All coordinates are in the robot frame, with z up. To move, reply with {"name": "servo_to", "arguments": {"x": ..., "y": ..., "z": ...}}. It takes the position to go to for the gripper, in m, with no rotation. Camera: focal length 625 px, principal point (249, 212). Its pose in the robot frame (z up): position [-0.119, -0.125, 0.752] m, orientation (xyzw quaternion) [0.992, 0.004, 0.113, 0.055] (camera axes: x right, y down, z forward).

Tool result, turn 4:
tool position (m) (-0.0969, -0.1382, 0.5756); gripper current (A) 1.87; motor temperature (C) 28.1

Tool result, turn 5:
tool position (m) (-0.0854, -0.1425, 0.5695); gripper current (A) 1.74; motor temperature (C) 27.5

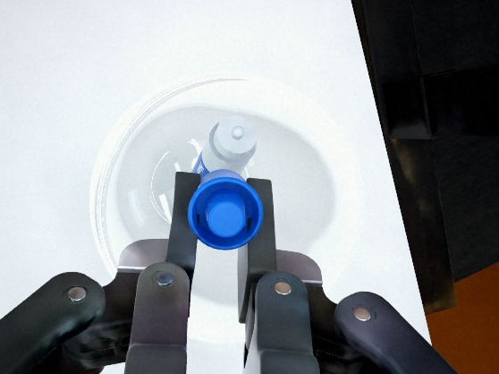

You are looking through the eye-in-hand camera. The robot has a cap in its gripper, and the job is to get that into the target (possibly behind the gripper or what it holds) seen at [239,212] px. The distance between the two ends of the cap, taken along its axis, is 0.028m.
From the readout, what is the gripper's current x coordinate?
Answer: -0.0854
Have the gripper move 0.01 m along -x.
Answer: {"name": "servo_to", "arguments": {"x": -0.0954, "y": -0.1425, "z": 0.5695}}
